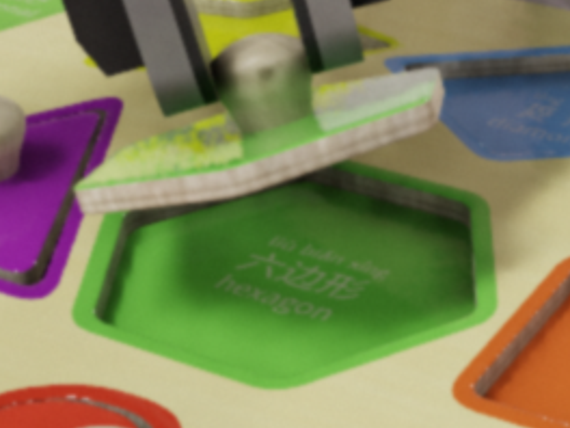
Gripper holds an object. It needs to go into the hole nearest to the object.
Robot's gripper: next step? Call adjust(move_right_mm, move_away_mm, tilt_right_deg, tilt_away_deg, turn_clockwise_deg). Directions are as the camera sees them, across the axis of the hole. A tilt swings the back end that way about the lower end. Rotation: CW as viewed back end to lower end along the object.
adjust(1.6, -3.3, 12, -18, 0)
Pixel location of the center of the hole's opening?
(293, 255)
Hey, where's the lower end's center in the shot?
(273, 150)
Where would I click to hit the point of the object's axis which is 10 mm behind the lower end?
(250, 74)
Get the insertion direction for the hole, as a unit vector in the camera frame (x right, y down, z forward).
[-0.03, 0.85, 0.52]
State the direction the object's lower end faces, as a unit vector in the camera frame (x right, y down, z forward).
[0.24, 0.93, 0.27]
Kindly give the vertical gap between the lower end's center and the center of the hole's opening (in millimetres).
14 mm
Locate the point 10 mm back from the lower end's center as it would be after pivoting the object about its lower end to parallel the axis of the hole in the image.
(268, 78)
